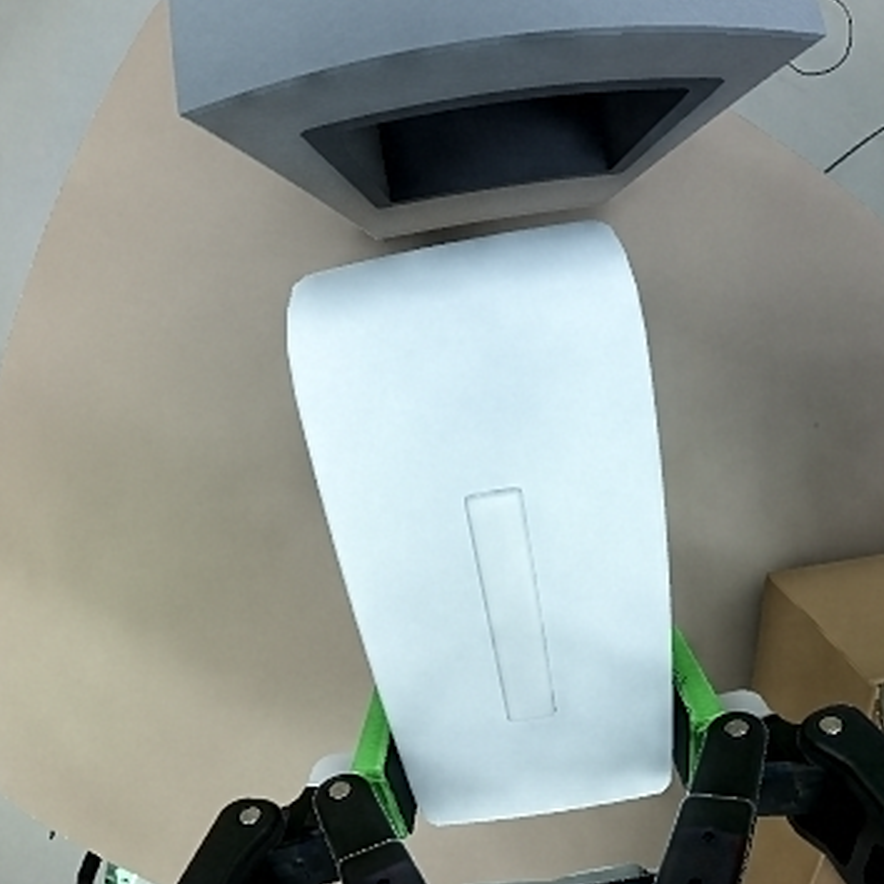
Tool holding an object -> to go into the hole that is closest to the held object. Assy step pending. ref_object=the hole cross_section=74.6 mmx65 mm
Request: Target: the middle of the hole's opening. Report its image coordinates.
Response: (507, 152)
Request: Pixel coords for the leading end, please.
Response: (452, 248)
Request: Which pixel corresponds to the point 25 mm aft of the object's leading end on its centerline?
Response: (473, 360)
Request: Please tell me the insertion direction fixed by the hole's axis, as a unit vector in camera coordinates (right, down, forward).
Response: [-0.17, -0.95, -0.27]
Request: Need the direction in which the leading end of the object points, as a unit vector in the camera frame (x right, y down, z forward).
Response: [-0.19, -0.94, -0.29]
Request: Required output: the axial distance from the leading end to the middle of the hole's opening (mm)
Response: 21.9
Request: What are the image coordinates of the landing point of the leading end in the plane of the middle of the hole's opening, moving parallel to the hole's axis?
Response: (434, 153)
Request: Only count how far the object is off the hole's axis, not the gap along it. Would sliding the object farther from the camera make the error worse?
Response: No
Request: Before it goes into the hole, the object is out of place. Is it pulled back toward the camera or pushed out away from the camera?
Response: Pulled back
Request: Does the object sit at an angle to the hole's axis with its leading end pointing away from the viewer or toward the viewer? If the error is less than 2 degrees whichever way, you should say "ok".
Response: ok
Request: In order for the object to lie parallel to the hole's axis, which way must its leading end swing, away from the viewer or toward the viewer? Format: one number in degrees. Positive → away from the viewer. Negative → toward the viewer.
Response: 1
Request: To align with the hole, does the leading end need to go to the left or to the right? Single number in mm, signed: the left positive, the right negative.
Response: -16.0
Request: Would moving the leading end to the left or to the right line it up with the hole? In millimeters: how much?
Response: 16.0 mm right
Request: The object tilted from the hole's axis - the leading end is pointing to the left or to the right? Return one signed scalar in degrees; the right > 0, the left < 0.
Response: -1
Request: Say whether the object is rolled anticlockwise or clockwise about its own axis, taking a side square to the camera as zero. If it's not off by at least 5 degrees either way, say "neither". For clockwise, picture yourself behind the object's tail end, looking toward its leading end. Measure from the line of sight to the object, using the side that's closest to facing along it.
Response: neither
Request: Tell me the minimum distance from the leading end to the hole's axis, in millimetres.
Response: 18.9
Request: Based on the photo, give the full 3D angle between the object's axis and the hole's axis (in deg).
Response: 2
